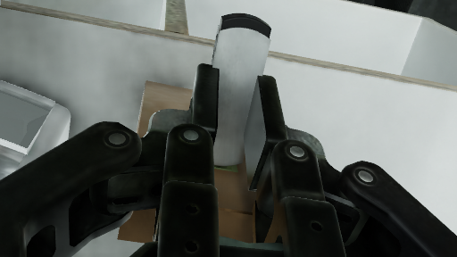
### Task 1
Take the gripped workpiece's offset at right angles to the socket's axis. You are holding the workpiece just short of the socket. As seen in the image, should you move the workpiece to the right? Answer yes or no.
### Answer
No
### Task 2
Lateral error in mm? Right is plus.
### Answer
3.9 mm
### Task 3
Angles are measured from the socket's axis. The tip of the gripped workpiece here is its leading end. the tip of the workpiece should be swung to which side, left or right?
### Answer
left
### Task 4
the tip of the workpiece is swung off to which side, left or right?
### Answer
right
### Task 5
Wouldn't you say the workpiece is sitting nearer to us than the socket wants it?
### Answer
Yes
